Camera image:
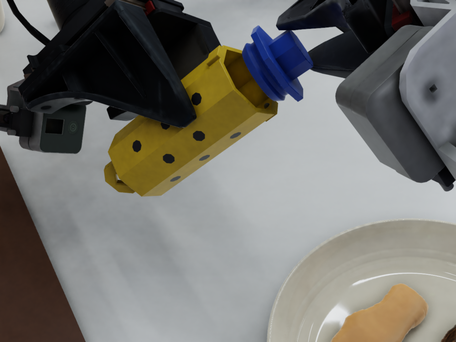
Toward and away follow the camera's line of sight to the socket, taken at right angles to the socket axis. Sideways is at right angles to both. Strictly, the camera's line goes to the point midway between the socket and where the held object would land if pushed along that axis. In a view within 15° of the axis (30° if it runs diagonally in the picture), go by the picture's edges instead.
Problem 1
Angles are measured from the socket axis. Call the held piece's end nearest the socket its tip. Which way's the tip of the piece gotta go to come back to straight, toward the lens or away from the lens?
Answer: Away
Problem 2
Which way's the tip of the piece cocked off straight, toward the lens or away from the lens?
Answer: Toward
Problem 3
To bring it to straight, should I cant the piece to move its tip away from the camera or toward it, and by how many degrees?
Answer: Tip away from the camera, 11°
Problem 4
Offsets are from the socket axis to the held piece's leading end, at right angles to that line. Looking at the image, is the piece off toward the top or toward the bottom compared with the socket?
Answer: It's off toward the bottom of the image.
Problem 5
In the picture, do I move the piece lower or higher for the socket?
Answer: Move it higher in the picture.
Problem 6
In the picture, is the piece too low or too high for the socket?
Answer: It's too low in the picture.
